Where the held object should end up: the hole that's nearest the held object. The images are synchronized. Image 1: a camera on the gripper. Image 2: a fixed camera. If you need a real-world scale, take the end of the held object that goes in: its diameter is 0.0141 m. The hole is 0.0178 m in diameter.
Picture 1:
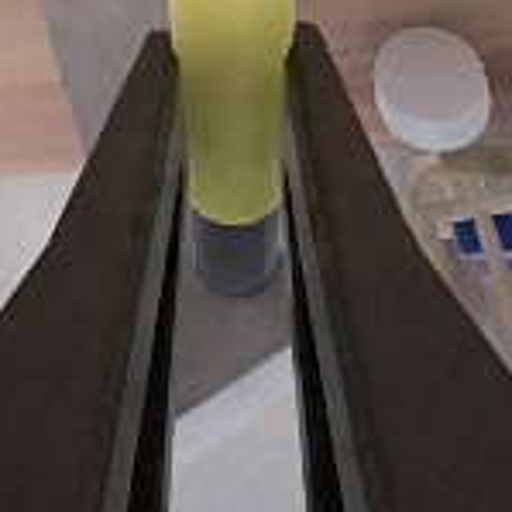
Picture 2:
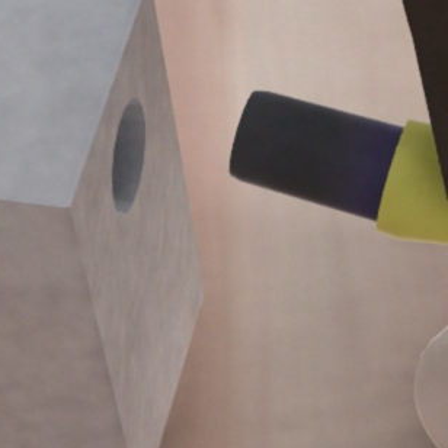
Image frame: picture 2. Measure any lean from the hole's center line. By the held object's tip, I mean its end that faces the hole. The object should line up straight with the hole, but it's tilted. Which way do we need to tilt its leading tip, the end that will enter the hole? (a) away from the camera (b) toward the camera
a
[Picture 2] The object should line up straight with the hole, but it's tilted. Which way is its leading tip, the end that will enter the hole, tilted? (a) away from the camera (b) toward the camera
b
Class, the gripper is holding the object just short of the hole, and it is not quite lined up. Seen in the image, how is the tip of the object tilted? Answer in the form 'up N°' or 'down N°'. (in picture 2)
up 9.3°
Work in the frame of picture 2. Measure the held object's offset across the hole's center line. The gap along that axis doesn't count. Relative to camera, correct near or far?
Far
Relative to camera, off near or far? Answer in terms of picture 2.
Near
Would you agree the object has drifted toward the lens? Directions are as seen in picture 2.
Yes
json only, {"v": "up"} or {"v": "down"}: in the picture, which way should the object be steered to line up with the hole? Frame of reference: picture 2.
{"v": "down"}
